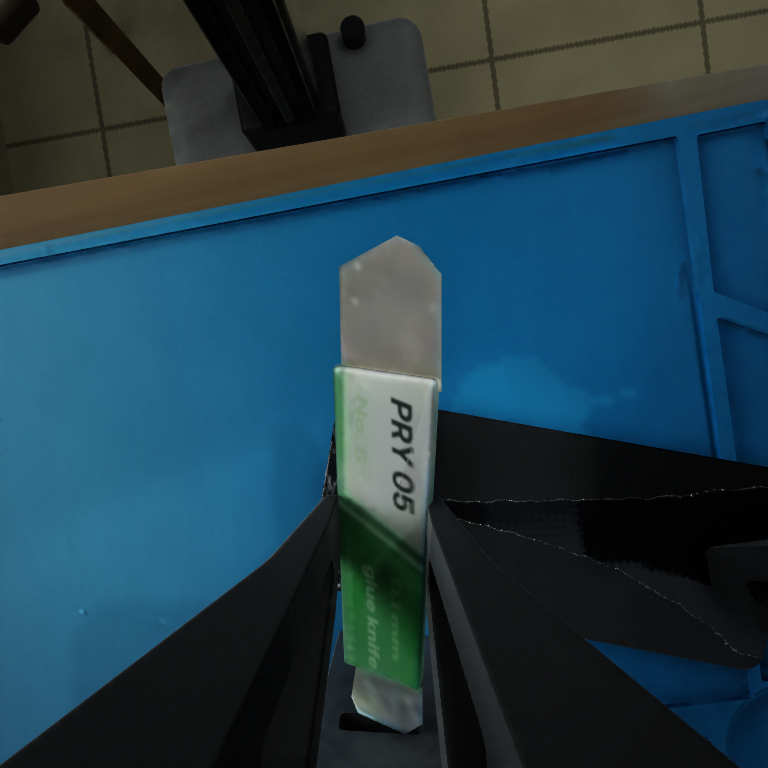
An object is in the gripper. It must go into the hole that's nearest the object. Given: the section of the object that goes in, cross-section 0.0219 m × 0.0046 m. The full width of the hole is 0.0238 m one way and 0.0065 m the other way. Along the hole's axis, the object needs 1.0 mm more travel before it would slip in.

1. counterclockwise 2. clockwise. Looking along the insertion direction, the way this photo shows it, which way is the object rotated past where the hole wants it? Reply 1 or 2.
2

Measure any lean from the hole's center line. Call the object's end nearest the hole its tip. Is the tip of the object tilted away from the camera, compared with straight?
Yes

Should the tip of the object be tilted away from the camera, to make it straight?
No

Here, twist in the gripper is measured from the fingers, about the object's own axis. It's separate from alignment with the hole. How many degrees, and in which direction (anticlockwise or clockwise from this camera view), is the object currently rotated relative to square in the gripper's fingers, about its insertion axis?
19°, clockwise

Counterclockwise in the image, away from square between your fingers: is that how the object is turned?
No

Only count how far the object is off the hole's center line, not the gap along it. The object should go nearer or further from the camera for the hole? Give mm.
Further, 1.8 mm.

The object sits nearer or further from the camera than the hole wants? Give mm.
Nearer, 1.8 mm.

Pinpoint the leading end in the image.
[383, 725]

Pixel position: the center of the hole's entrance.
[382, 723]

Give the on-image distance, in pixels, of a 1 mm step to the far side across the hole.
2.8

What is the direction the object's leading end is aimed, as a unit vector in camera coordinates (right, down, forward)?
[-0.02, 0.96, 0.30]

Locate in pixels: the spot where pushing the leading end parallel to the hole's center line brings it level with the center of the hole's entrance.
[383, 728]

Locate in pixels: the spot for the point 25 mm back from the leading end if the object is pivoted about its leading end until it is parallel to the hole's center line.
[385, 636]

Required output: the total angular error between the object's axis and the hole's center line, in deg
14
